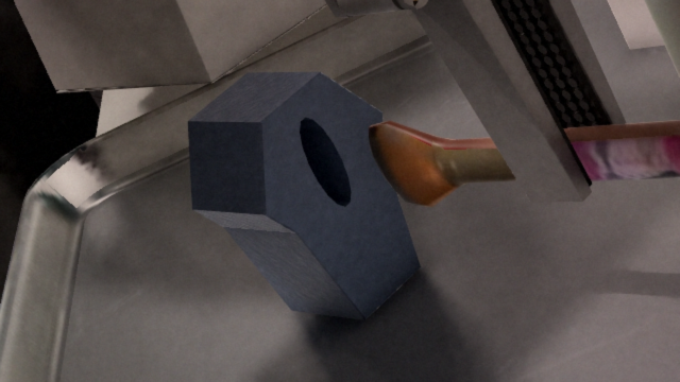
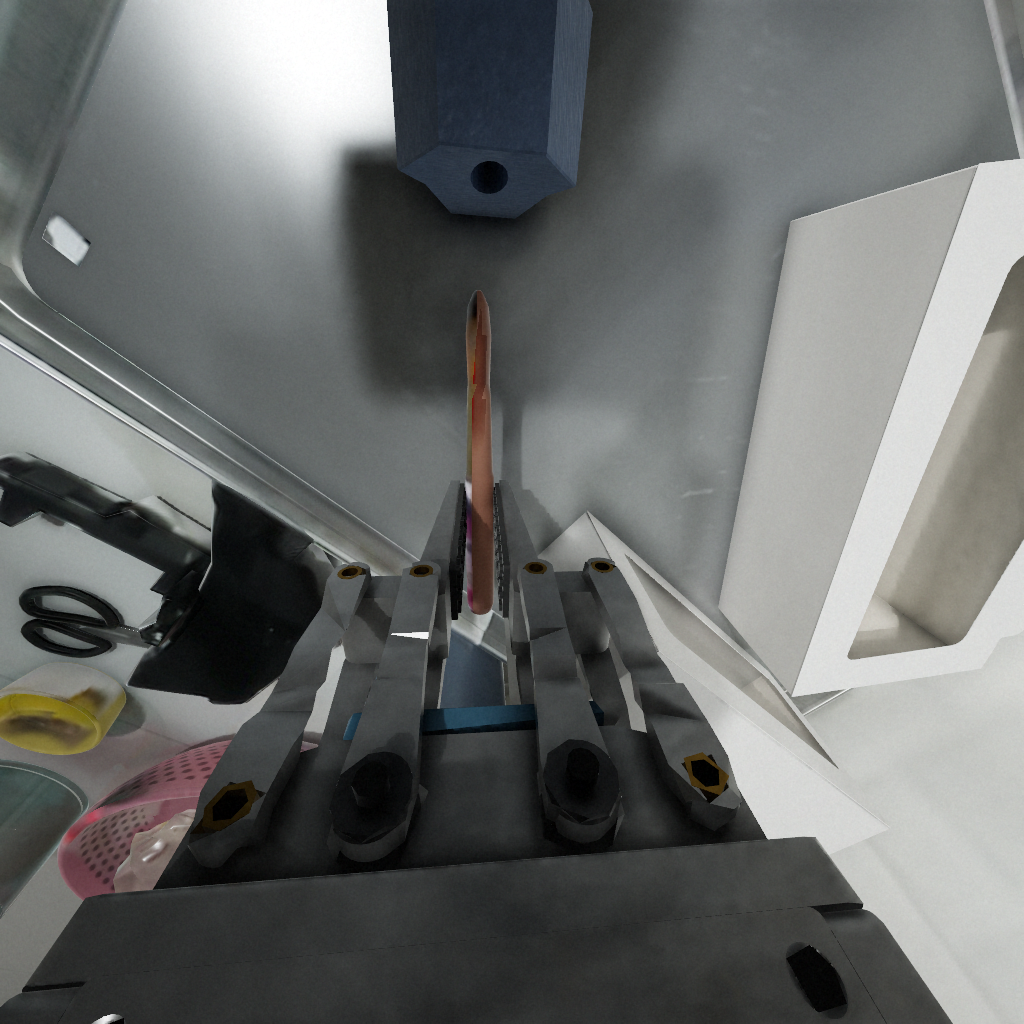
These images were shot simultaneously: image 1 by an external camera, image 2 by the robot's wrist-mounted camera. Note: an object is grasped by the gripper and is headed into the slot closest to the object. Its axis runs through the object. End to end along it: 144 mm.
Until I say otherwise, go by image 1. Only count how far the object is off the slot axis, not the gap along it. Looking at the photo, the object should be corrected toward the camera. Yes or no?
No

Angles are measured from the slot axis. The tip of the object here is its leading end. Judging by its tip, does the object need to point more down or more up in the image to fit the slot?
up
